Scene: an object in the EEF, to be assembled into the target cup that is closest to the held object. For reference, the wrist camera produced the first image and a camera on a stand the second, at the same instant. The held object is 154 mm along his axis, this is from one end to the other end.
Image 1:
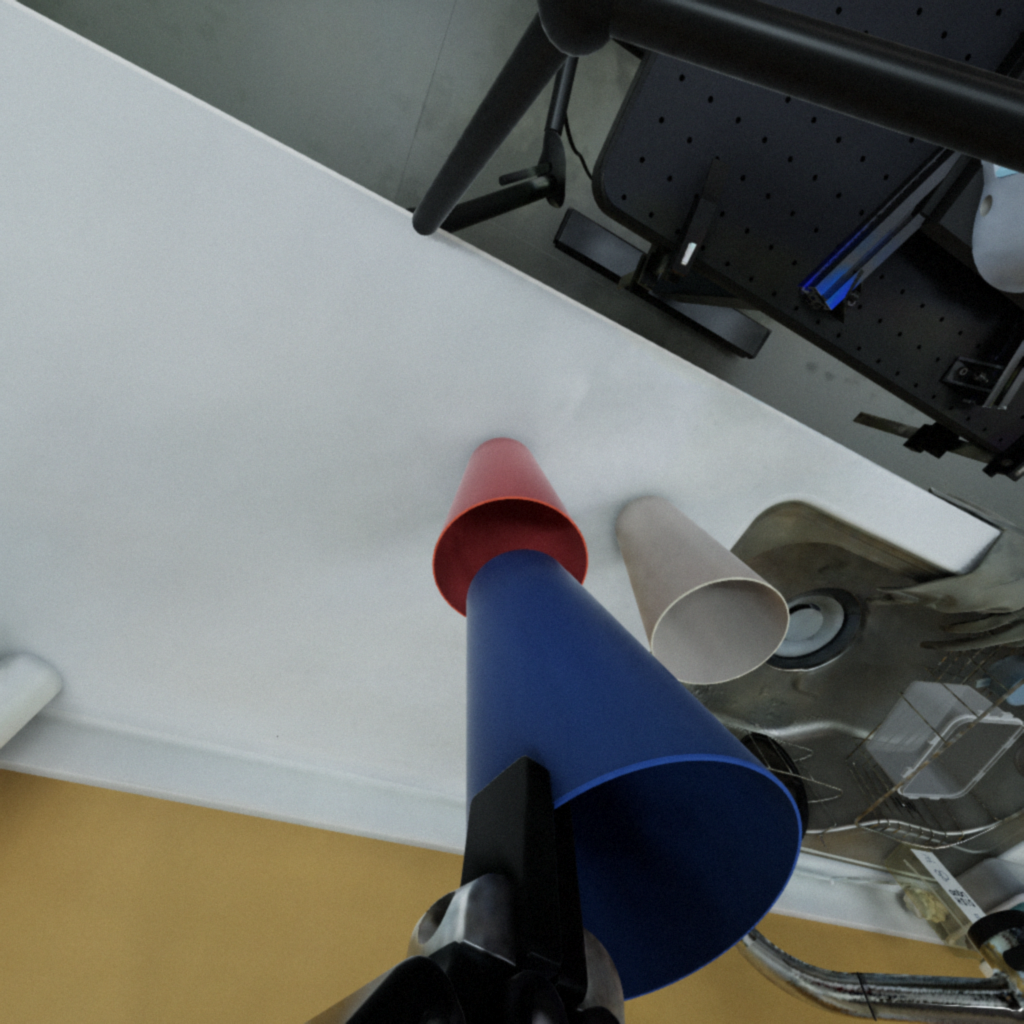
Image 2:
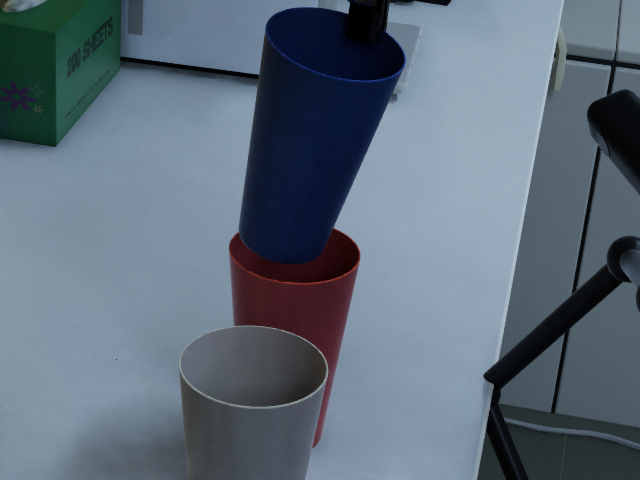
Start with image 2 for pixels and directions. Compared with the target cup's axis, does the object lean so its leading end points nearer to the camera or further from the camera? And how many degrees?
Further, 6°

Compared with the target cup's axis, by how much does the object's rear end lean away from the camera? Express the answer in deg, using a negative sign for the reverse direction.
-6

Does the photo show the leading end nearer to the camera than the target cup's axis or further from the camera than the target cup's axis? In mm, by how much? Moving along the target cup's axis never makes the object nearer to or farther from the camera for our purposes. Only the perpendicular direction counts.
Nearer, 6.7 mm

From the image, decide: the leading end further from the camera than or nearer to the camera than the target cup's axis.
Nearer

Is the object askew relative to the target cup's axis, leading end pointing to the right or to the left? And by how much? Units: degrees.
Left, 10°

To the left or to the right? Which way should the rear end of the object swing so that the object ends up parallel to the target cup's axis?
Left
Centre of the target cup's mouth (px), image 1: (510, 567)
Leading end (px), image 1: (518, 595)
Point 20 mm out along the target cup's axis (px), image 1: (512, 588)
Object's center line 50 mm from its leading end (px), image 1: (540, 648)
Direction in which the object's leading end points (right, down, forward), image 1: [-0.19, -0.32, 0.93]
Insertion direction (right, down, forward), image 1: [-0.05, -0.46, 0.89]
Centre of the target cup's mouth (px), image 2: (294, 250)
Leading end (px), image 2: (280, 239)
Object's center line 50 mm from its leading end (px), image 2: (297, 179)
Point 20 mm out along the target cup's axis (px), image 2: (296, 225)
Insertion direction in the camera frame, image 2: [-0.08, 0.88, 0.48]
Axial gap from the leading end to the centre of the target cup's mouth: 11.9 mm
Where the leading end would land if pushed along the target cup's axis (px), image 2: (279, 254)
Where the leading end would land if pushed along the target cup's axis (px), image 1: (517, 583)

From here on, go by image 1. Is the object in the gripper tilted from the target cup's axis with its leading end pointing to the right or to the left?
Left

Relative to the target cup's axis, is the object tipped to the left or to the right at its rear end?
Right

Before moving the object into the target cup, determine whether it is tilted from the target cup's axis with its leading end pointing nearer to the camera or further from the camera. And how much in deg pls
Further, 7°

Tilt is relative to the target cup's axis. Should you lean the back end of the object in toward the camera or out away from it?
away
